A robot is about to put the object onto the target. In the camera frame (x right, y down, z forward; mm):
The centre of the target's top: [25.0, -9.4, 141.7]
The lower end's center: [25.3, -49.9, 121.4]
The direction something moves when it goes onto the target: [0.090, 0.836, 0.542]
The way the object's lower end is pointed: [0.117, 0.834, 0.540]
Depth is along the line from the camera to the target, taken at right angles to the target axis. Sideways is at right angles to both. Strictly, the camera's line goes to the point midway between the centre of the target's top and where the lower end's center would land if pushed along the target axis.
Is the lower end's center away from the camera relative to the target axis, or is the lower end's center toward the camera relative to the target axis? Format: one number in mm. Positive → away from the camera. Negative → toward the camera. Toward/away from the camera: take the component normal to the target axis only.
6
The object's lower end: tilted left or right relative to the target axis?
right
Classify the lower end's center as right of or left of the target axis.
right
